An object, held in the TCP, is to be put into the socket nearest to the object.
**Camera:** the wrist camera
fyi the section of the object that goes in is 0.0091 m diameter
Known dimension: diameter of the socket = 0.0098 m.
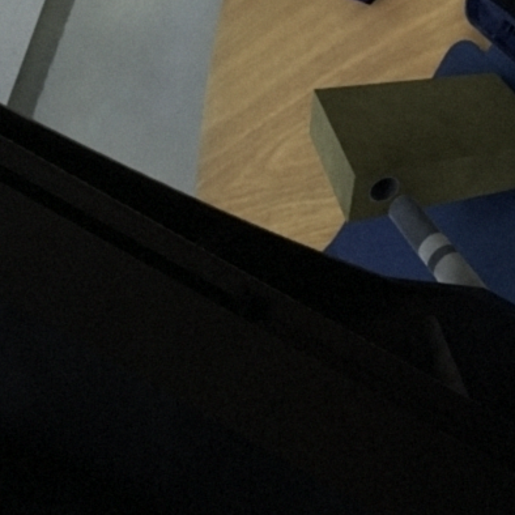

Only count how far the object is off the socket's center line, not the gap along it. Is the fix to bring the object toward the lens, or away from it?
Away from the lens, 6.5 mm.
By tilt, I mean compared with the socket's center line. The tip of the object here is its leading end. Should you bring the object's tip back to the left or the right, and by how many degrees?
The right, 8°
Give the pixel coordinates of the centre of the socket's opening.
x=384, y=189
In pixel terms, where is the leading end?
x=400, y=205
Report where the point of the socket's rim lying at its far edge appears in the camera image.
x=388, y=198
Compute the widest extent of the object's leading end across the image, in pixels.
31
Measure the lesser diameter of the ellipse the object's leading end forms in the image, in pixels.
19
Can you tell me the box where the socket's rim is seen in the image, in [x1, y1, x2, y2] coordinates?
[370, 177, 398, 200]
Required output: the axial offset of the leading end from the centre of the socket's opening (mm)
14.7
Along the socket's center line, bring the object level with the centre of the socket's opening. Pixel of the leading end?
x=383, y=174
